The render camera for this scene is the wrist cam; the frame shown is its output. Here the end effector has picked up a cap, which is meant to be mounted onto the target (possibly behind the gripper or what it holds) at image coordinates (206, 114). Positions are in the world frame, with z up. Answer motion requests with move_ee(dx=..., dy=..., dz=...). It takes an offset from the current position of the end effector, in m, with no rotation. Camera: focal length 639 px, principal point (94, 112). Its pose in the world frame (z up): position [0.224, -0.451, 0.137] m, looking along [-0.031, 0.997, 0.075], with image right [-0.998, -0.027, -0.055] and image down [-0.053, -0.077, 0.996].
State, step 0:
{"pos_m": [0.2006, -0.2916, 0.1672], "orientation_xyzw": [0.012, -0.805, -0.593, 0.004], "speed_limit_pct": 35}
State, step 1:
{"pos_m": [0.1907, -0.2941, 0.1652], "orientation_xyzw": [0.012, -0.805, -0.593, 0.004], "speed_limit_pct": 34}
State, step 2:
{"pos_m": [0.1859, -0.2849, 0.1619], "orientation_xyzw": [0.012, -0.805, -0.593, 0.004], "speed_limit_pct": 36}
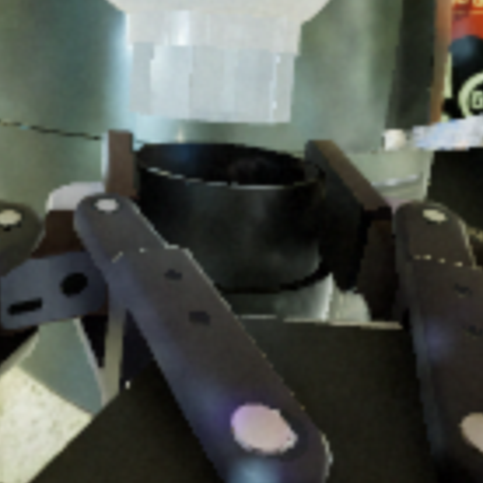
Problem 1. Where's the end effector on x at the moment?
0.1859 m

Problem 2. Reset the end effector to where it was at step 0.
move_ee(dx=0.0147, dy=-0.0067, dz=0.0053)

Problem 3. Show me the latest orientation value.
[0.012, -0.805, -0.593, 0.004]
